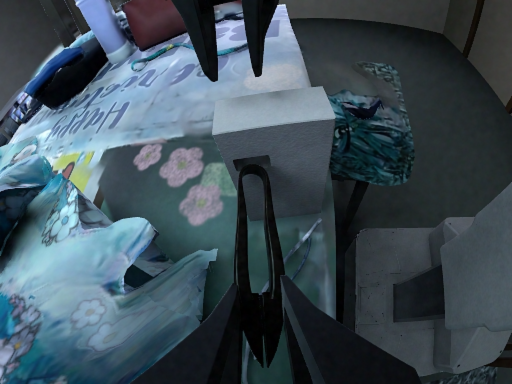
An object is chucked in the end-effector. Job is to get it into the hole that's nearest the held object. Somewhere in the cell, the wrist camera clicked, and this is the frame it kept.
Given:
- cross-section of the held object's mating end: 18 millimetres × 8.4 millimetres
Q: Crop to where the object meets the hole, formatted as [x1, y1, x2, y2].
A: [160, 140, 320, 300]
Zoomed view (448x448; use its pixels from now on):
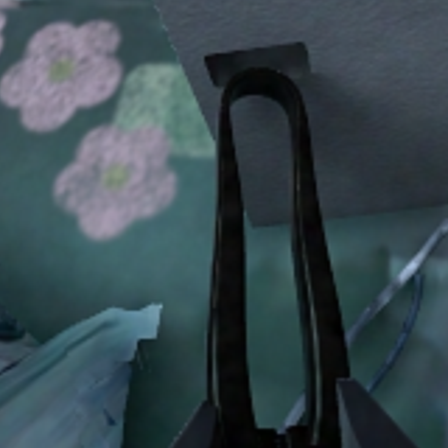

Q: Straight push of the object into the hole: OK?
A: Not yet. Swing the object's tail end 3° toward the viewer, pivoting on its leading end. Twist it 18° anticlockwise, as seen from its tail end. Then push it straight in.

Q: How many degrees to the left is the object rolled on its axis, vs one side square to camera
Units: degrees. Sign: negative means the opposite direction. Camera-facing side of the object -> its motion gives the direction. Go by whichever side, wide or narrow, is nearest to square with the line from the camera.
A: -10
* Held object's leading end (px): (258, 77)
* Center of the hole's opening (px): (258, 65)
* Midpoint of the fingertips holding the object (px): (280, 415)
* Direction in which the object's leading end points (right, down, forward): [-0.06, -0.87, 0.48]
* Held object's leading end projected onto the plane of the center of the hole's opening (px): (257, 66)
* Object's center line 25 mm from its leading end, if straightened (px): (263, 185)
